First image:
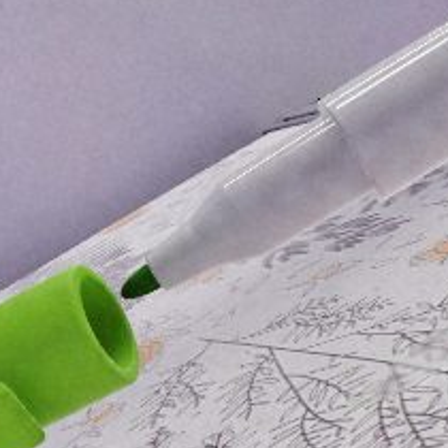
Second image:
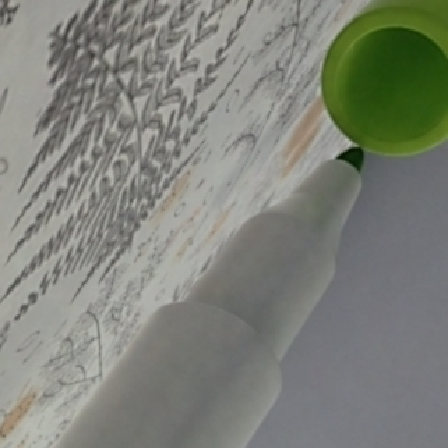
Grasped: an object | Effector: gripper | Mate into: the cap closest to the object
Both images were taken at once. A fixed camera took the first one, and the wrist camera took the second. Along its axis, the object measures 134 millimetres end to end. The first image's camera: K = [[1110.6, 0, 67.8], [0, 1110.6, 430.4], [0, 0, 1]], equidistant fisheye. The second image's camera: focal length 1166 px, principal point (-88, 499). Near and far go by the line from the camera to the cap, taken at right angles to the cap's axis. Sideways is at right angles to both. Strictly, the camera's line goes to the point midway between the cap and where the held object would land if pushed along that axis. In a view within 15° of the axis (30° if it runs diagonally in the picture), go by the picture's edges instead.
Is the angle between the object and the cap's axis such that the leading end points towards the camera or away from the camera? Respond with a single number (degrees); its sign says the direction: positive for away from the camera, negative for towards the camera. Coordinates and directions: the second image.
-9

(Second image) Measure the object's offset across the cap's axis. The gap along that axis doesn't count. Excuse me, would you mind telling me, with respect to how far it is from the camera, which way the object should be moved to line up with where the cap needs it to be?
Nearer the camera

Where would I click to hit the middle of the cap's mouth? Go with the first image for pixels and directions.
(106, 322)

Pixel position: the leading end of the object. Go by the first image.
(121, 296)

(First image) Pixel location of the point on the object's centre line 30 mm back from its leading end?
(410, 114)

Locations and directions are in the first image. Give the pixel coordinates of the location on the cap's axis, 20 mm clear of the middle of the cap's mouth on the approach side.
(322, 216)

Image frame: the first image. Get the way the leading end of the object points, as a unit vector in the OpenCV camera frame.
[-0.83, 0.51, 0.23]

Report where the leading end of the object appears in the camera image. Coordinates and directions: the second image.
(359, 149)

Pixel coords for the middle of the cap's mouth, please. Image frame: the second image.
(393, 85)

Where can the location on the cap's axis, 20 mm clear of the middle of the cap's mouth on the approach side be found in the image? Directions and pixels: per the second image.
(270, 213)

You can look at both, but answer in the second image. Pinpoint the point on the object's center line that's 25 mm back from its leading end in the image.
(202, 371)

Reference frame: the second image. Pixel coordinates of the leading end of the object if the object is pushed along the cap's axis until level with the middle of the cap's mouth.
(362, 145)

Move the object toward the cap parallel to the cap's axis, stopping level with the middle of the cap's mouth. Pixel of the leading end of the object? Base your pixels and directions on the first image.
(114, 299)

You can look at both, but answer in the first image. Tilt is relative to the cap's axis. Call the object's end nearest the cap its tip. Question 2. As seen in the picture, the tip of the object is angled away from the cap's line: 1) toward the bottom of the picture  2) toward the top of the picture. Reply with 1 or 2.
1

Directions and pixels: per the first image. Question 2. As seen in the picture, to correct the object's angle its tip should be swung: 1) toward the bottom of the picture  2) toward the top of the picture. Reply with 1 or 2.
2
